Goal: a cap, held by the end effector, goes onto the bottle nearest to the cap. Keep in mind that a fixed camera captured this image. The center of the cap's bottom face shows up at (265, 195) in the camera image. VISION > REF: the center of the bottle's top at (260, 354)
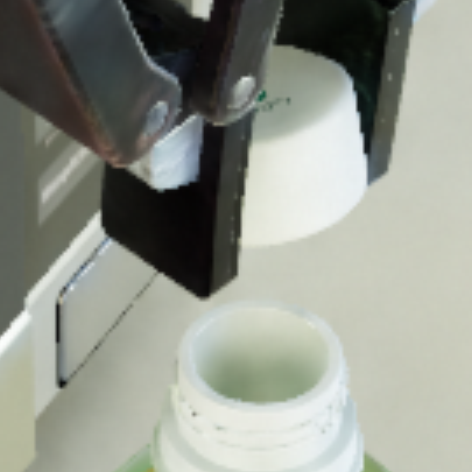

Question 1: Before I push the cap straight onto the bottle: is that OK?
Not yet. Tilt the cap's top 9 degrees right and 11 degrees towards the camera, pivoting on its lower end. Then push it straight on.
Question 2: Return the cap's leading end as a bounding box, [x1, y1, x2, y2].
[163, 141, 367, 250]
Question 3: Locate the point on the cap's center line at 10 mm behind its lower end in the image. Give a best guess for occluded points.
(256, 136)
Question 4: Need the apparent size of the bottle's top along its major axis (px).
165
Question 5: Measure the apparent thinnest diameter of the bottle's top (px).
115
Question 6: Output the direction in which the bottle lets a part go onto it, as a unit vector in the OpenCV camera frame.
[0.04, 0.75, 0.66]
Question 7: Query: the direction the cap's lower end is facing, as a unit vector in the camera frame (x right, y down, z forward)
[0.19, 0.85, 0.49]
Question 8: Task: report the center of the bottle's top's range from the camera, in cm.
64.1 cm
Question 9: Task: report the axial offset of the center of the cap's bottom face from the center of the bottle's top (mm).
32.9
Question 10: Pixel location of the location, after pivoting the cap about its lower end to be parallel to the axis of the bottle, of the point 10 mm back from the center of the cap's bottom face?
(267, 144)
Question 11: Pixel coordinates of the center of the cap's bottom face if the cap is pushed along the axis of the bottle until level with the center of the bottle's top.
(260, 356)
